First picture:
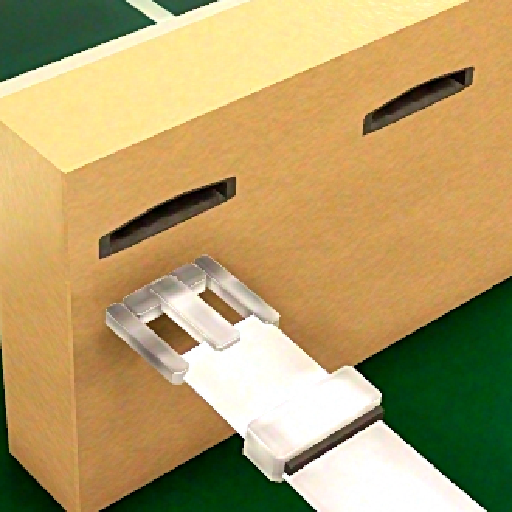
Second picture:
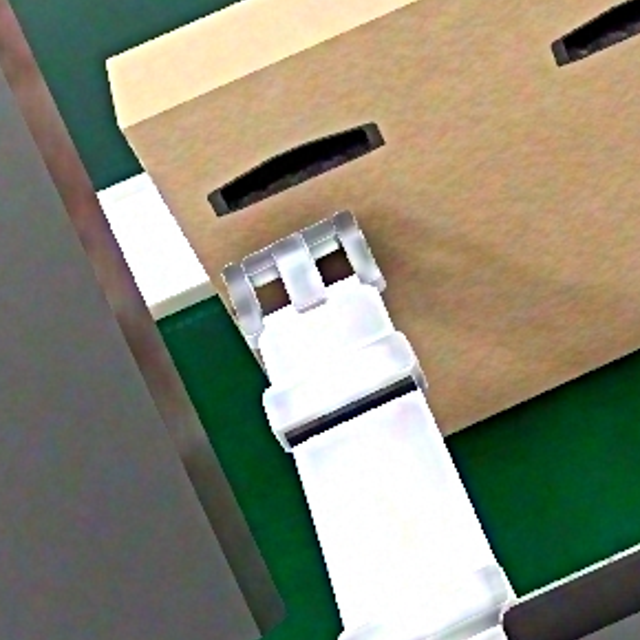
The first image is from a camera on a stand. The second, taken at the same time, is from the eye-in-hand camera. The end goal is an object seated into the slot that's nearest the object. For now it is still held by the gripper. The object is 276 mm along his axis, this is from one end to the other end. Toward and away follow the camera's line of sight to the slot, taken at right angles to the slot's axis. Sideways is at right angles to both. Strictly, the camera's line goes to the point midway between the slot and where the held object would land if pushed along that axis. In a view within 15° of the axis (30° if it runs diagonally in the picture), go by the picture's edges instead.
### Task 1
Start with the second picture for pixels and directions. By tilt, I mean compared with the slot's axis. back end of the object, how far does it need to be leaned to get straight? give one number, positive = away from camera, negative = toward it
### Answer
-4°
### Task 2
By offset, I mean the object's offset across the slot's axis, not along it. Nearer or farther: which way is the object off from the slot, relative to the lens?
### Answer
Farther
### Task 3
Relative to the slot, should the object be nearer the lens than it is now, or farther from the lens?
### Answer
Nearer
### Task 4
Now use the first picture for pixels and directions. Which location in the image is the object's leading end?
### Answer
(154, 281)
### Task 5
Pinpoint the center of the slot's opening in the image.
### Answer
(169, 213)
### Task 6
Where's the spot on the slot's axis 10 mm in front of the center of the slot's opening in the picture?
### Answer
(210, 246)
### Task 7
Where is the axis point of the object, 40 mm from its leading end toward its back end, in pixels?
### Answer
(326, 442)
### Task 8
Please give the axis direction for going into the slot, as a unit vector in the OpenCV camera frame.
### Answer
[-0.66, -0.49, 0.58]
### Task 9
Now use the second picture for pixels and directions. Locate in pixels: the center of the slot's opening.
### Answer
(294, 166)
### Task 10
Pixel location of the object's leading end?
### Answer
(287, 239)
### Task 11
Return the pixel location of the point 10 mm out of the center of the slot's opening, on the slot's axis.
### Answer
(306, 201)
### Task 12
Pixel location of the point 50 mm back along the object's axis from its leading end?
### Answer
(362, 464)
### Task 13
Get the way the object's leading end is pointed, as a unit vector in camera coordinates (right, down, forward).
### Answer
[-0.33, -0.64, 0.69]
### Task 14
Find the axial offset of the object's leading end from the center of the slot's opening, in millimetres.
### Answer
3.5 mm
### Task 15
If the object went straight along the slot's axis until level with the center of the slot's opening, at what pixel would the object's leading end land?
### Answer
(283, 227)
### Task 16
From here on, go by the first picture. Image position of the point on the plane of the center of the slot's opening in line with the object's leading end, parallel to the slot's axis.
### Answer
(140, 270)
